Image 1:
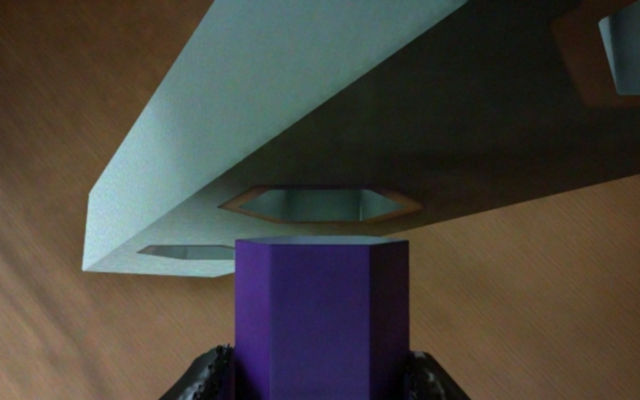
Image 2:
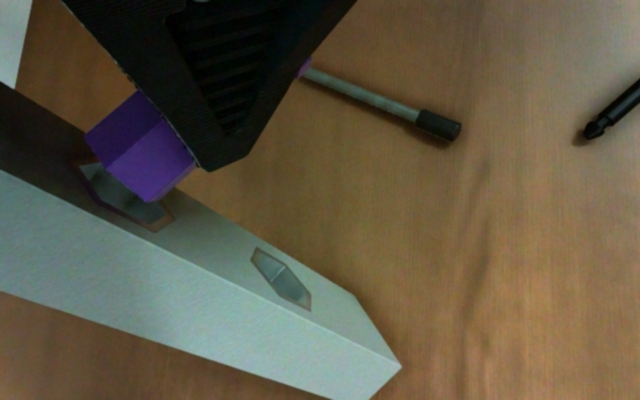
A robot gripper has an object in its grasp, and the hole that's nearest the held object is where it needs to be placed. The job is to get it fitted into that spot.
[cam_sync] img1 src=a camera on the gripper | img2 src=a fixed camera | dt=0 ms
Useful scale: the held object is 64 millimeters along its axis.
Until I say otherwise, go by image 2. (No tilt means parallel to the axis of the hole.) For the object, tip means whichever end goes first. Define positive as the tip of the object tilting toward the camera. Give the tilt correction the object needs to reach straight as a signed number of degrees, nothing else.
-9
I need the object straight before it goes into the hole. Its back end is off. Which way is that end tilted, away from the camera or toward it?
Away from the camera.
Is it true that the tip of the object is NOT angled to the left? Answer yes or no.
no
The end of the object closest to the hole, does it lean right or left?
It leans left.
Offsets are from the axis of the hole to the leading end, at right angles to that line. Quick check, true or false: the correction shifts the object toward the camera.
False
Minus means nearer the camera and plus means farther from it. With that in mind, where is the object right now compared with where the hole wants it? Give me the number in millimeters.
-4 mm
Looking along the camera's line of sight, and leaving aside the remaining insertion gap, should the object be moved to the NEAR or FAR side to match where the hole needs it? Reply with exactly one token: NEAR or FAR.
FAR
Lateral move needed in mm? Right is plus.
5 mm
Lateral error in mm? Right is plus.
-5 mm
